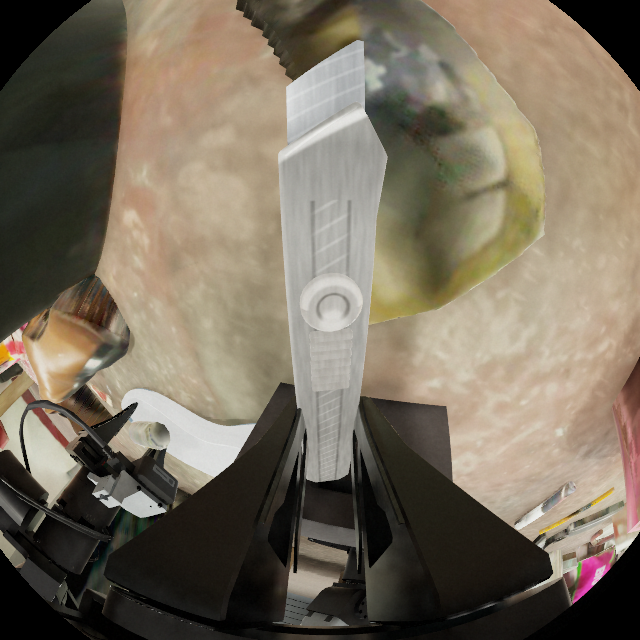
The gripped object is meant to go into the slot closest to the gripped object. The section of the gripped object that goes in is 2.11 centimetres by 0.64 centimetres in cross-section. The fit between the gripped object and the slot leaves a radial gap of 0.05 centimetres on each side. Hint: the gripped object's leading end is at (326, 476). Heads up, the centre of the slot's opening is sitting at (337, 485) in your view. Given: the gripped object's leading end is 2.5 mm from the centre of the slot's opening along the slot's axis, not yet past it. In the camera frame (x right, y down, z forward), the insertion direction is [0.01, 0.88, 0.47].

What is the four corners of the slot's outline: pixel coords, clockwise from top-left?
(318, 475), (360, 483), (357, 495), (314, 486)
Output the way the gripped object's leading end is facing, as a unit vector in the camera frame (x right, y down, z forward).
[0.01, 0.85, 0.53]
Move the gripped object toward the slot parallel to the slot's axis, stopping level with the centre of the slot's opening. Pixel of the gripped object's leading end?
(326, 478)
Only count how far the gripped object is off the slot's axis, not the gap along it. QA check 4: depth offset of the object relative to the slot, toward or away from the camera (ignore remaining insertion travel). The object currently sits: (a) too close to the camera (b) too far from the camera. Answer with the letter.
b
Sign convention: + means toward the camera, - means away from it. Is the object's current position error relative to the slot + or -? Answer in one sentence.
The error is -.
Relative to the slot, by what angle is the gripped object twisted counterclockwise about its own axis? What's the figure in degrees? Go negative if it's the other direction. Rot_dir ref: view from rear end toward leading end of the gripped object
22.8
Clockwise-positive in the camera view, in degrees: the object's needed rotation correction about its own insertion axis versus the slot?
22.8°
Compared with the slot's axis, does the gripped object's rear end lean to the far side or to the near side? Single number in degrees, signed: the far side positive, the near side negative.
-3.8
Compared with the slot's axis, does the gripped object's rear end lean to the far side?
no
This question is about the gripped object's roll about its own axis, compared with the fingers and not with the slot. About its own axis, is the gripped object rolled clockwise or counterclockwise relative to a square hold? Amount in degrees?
8.7 degrees counterclockwise
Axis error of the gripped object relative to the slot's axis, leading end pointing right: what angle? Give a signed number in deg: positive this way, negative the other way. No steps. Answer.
-0.7
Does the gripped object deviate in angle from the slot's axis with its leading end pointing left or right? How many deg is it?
0.7 degrees left
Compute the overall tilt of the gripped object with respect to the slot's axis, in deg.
3.9
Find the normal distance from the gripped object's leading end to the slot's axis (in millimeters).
7
